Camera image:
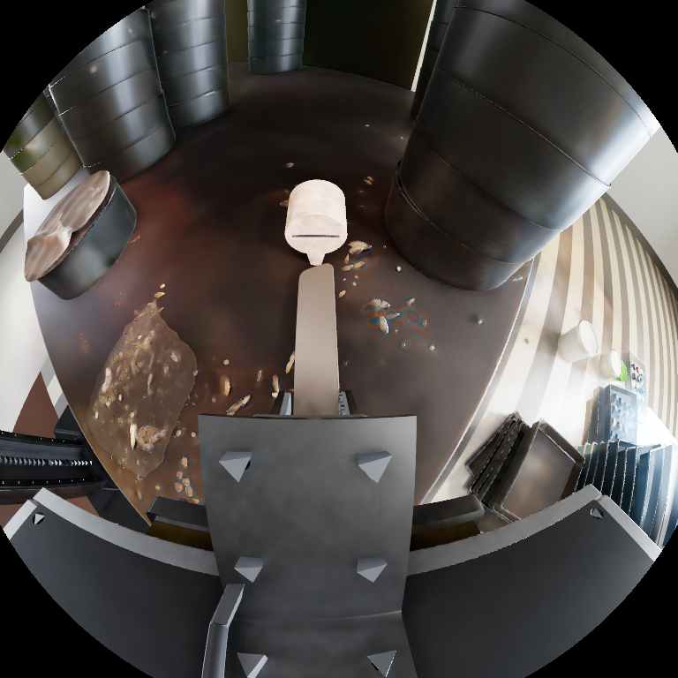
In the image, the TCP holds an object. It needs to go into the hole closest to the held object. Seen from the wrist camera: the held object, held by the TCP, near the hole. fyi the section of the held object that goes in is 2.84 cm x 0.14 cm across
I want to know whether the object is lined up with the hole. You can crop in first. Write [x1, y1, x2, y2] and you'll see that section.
[230, 190, 430, 390]
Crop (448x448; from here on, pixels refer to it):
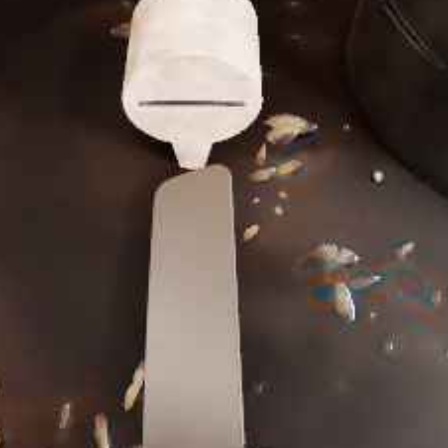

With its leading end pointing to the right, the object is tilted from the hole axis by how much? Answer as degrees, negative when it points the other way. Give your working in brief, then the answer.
Leading end at (191, 172)
50 mm back along its center line: (190, 298)
If it were straight, that would be at (190, 307)
The difference has a component of 0.3 px to the right
At about 3.35 px/mm, that's 0.3 / 3.35 = 0.1 mm
Its tail end leans asin(0.1 / 50) = 0° that way
Answer: 0

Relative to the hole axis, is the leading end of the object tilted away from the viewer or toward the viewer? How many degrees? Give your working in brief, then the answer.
If it were straight, the object would be seen about 55° from end-on
It's seen about 48° from end-on
Its tail end leans 55 - 48 = 7° toward the viewer, so its leading end points away from the viewer
Answer: 7° away

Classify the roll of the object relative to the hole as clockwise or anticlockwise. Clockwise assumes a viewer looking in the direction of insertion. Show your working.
Across its leading end, its midline runs from (163, 181) to (221, 162)
Matched to the hole, that would run from (159, 172) to (224, 172)
So it's rolled about 26° anticlockwise
Answer: Anticlockwise

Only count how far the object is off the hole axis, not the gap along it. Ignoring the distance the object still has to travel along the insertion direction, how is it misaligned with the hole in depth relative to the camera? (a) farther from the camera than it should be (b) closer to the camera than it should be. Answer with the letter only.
a

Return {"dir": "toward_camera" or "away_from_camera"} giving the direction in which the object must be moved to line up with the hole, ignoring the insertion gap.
{"dir": "toward_camera"}
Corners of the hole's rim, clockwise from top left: (147, 101), (236, 101), (236, 106), (147, 105)
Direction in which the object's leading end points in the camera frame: [-0.04, -0.89, 0.45]
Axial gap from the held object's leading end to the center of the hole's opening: 15.7 mm
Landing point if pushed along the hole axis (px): (192, 136)
